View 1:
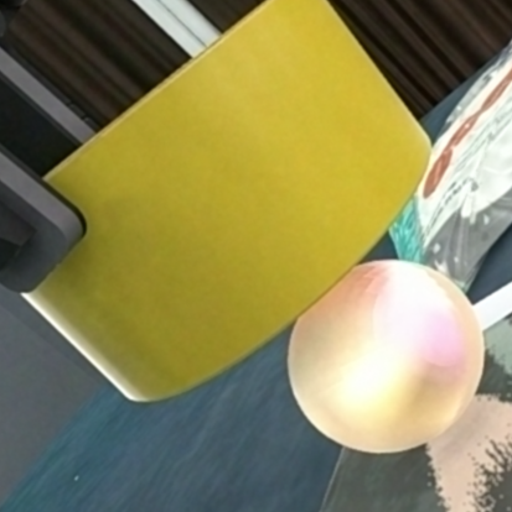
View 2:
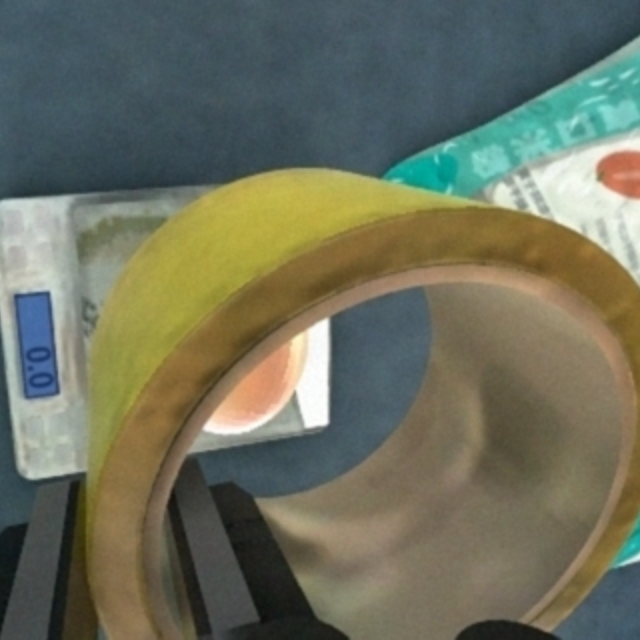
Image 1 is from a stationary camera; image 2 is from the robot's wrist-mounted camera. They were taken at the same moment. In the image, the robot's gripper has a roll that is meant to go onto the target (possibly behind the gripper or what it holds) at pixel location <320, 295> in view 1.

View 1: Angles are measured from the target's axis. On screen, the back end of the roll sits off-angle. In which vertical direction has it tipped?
Up

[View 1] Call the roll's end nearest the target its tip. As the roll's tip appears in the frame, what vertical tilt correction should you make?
Tip tilted up

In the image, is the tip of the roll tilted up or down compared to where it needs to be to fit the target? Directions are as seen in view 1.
down

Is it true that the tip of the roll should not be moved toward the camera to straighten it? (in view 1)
No

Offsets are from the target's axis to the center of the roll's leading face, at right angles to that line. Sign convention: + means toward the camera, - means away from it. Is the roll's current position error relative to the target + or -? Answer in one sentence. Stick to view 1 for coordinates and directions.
The error is -.
